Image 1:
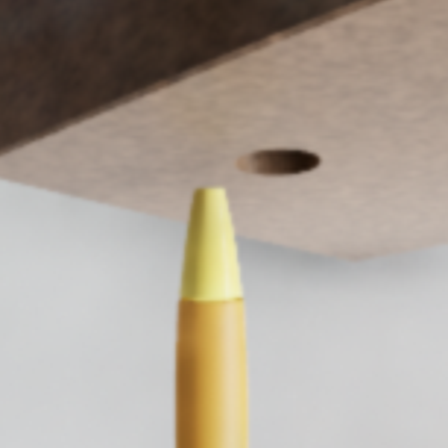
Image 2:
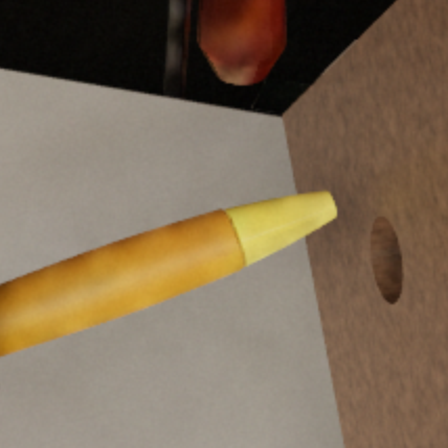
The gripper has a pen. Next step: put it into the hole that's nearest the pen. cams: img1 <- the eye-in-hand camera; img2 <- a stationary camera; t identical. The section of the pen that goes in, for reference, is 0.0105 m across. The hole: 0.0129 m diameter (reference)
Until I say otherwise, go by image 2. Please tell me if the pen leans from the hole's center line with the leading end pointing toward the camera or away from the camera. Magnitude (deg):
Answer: Toward, 8 degrees

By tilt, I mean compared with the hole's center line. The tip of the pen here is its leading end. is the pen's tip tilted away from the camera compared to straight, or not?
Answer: no

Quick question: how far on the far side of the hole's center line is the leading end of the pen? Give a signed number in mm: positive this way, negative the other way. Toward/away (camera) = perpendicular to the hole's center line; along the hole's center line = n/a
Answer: 5.9

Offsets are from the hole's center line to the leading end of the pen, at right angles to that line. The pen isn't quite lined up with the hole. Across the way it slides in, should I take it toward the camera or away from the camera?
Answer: toward

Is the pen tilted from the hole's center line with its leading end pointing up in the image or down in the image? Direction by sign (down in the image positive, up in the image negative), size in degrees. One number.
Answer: -12

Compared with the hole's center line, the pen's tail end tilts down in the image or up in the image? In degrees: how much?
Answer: Down, 12 degrees
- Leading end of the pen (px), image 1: [209, 188]
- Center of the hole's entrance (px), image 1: [277, 163]
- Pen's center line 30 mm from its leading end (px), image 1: [211, 398]
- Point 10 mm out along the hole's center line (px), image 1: [279, 228]
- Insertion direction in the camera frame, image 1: [0.00, -0.96, 0.29]
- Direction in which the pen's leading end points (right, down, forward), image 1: [-0.01, -1.00, 0.05]
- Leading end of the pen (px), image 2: [332, 203]
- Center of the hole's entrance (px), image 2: [386, 260]
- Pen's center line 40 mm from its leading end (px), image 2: [74, 294]
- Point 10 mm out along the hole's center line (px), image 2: [321, 269]
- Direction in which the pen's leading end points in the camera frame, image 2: [0.93, -0.34, 0.16]
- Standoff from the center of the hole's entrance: 5.0 mm
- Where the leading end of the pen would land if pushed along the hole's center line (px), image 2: [364, 199]
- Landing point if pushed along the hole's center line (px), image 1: [209, 154]

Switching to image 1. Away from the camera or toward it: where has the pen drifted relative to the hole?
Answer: Toward it

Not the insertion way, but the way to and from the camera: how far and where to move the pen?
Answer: 4.6 mm farther from the camera
